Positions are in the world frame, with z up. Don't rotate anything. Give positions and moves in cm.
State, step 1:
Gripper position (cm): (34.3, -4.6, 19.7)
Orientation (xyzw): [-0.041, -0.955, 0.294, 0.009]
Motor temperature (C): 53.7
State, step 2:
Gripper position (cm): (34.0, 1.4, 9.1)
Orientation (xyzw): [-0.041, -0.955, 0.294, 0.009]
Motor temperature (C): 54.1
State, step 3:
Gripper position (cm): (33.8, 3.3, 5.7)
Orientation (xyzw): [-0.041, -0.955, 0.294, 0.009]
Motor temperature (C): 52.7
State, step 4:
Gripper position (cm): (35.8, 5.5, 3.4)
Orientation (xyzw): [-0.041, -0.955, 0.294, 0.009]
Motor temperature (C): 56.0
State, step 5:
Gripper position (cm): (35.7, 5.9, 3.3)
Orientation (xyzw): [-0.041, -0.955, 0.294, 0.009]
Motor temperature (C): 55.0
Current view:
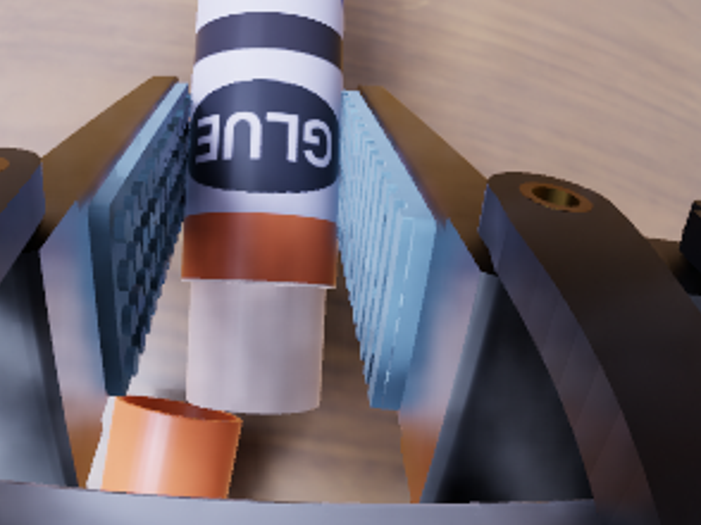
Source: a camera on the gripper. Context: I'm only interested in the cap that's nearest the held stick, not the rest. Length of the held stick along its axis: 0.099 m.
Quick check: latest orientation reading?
[-0.041, -0.955, 0.294, 0.009]

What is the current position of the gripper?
(35.7, 5.9, 3.3)

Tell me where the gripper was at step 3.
(33.8, 3.3, 5.7)
